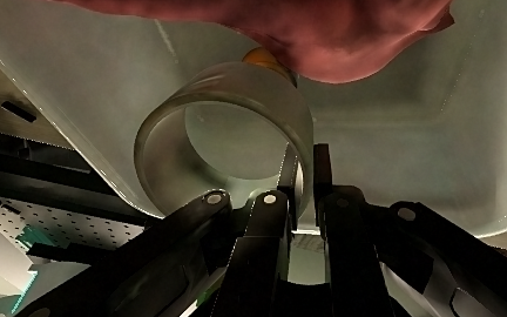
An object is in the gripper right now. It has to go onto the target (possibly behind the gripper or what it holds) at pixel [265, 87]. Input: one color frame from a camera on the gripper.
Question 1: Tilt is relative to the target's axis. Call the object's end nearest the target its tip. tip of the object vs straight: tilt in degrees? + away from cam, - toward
+15°

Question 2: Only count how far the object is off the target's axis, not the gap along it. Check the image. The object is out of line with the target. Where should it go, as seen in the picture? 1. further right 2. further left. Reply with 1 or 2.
1

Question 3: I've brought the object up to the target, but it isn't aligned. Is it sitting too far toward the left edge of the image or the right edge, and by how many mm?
The left edge, 5.2 mm

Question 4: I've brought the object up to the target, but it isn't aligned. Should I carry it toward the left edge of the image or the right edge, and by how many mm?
The right edge, 5.2 mm
